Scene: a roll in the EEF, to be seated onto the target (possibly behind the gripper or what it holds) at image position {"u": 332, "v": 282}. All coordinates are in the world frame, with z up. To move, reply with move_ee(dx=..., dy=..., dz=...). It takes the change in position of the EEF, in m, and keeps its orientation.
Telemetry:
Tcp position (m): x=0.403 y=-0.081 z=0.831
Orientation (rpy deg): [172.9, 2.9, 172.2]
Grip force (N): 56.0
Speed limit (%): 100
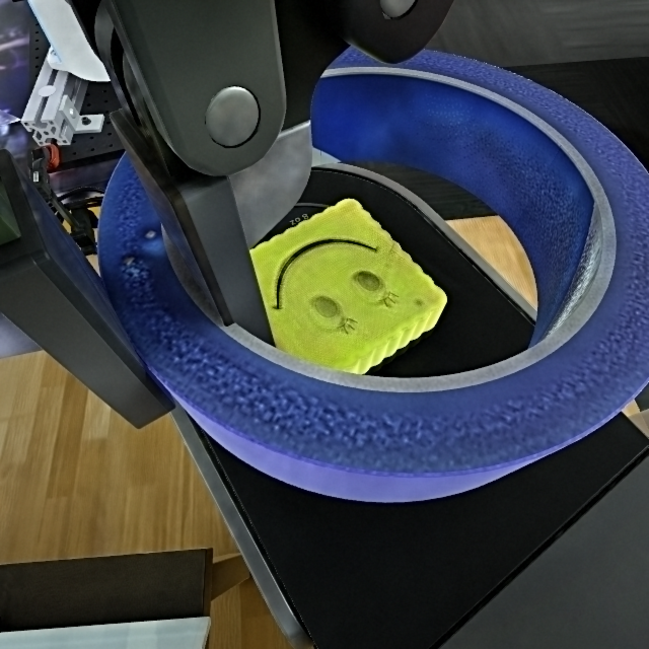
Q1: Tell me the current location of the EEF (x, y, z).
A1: x=0.403 y=-0.081 z=0.831

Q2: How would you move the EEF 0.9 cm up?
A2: move_ee(dx=0.000, dy=0.000, dz=0.009)

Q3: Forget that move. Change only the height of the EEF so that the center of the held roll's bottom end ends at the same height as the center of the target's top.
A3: move_ee(dx=0.000, dy=0.000, dz=-0.022)
